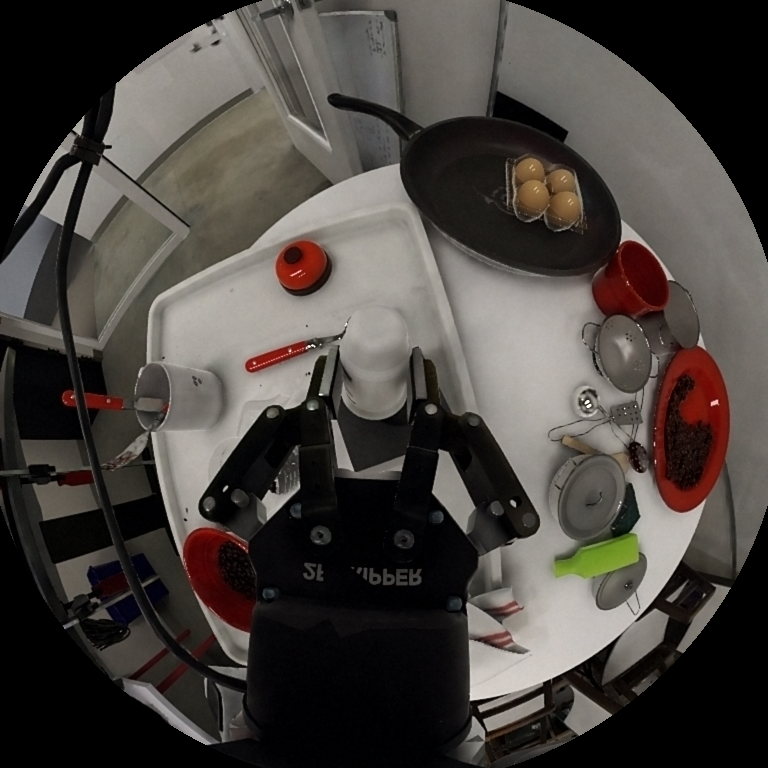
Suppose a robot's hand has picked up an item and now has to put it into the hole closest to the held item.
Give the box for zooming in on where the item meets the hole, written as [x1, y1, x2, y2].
[290, 300, 490, 500]
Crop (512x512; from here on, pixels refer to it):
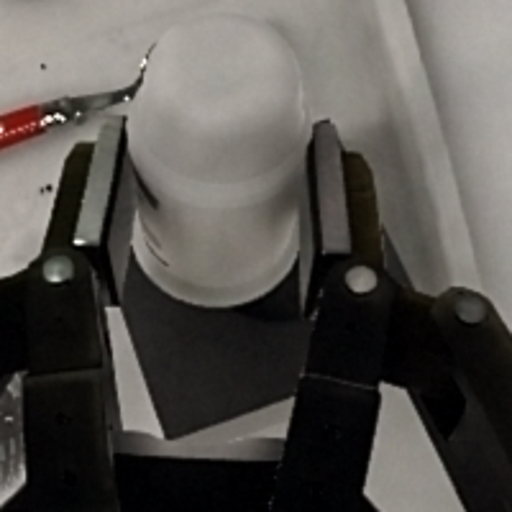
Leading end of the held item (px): (216, 225)
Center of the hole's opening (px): (275, 250)
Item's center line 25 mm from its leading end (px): (217, 179)
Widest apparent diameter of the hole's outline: 151 px
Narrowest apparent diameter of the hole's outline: 137 px
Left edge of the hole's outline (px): (200, 241)
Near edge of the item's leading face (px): (205, 306)
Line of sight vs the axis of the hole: 24°
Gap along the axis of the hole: 27.3 mm
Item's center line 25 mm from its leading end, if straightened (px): (217, 180)
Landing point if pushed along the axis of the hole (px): (215, 264)
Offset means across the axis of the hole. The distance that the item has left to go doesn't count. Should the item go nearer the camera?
No
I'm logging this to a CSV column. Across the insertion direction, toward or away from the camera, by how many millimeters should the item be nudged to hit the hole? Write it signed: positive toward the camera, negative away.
-7.1
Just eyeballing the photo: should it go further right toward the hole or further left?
It should go further right.
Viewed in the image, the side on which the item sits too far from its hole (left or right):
Left
